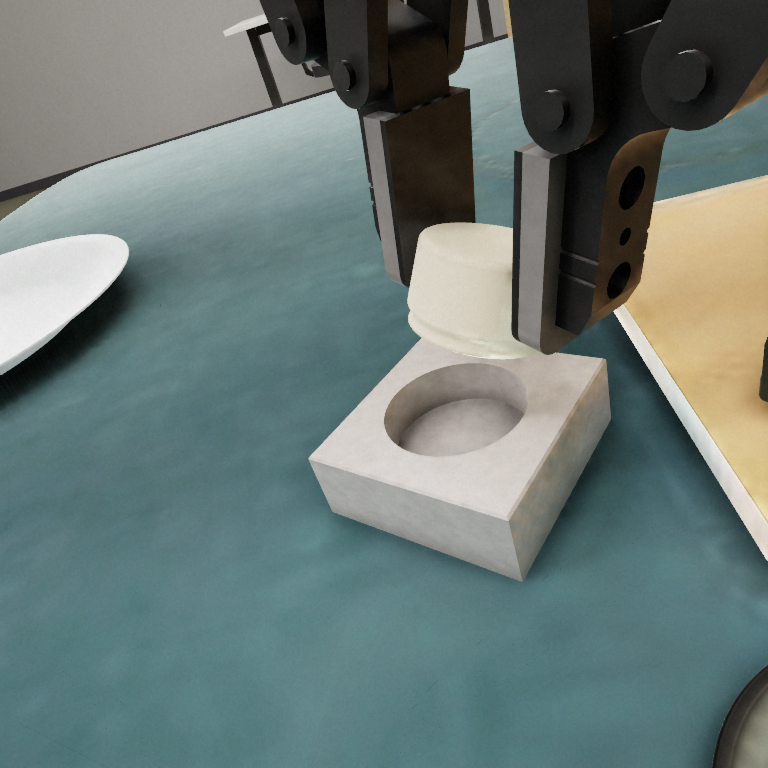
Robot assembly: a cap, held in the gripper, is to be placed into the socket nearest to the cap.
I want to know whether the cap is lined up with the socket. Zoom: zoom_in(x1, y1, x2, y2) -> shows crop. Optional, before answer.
zoom_in(240, 170, 680, 610)
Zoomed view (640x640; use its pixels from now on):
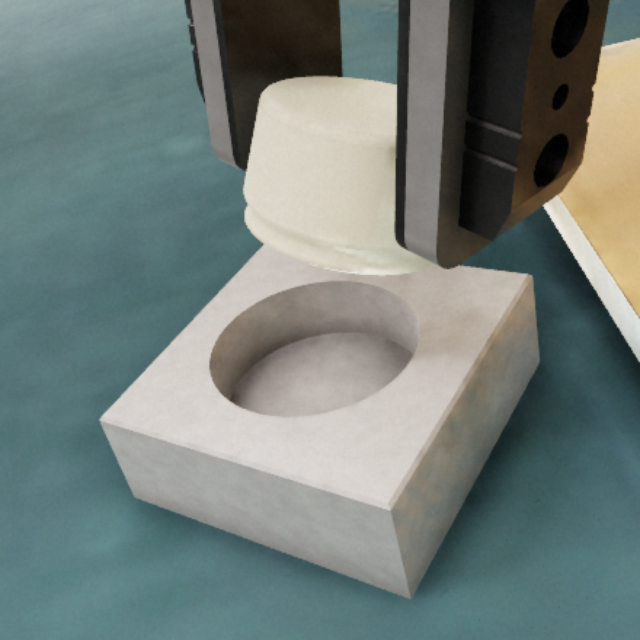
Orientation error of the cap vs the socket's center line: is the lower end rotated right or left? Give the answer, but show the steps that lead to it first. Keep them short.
Lower end at [345, 229]
10 mm back along its center line: [357, 165]
If it were straight, that would be at [332, 170]
The difference has a component of 26.0 px right
At about 7.19 px/mm, that's 26.0 / 7.19 = 3.6 mm
Its tail end leans asin(3.6 / 10) = 21° that way, so its lower end points left
Answer: Left
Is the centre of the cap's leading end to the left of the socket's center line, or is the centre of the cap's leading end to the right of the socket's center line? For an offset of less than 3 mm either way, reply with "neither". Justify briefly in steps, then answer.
Lower end at [345, 229], socket at [311, 343]
Gap along the axis ≈ 17.5 mm
Pushed straight in, it lands at [365, 323]
Its miss has a component of 57.1 px right
Scale that way ≈ 6.41 px/mm
Offset = 57.1 / 6.41 = 8.9 mm
Answer: Right
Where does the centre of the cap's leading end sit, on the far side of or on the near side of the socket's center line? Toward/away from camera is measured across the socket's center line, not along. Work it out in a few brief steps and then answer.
Lower end at [345, 229], socket at [311, 343]
Gap along the axis ≈ 17.5 mm
Pushed straight in, it lands at [365, 323]
Its miss has a component of 7.0 px to the far side
Scale that way ≈ 3.83 px/mm
Offset = 7.0 / 3.83 = 1.8 mm
Answer: Far side
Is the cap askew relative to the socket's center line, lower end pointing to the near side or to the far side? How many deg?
6° to the near side
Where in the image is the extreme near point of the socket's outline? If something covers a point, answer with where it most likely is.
[325, 413]
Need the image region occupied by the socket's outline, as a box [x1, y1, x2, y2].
[209, 281, 418, 417]
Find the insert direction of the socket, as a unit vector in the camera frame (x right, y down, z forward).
[0.27, 0.79, 0.55]
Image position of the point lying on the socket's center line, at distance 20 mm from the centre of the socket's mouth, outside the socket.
[283, 236]
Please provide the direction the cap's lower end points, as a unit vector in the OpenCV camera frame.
[-0.10, 0.87, 0.48]
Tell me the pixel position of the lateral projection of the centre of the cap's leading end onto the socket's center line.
[287, 250]
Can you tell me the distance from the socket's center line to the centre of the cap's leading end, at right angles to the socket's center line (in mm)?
9.1
